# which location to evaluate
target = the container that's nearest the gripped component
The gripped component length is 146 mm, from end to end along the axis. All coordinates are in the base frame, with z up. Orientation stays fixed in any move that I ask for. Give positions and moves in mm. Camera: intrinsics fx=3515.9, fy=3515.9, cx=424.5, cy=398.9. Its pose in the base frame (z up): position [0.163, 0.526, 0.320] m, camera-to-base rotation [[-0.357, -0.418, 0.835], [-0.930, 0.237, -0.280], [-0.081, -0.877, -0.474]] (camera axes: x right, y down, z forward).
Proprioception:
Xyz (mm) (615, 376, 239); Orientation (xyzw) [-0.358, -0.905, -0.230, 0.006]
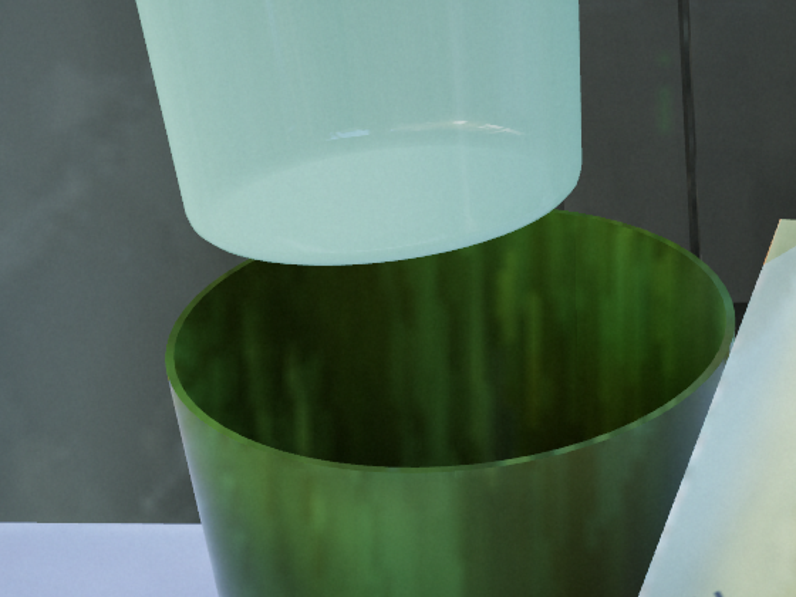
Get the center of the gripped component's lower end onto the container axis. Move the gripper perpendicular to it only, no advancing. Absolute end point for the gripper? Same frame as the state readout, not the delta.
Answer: (610, 370, 239)
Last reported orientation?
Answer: [-0.358, -0.905, -0.230, 0.006]
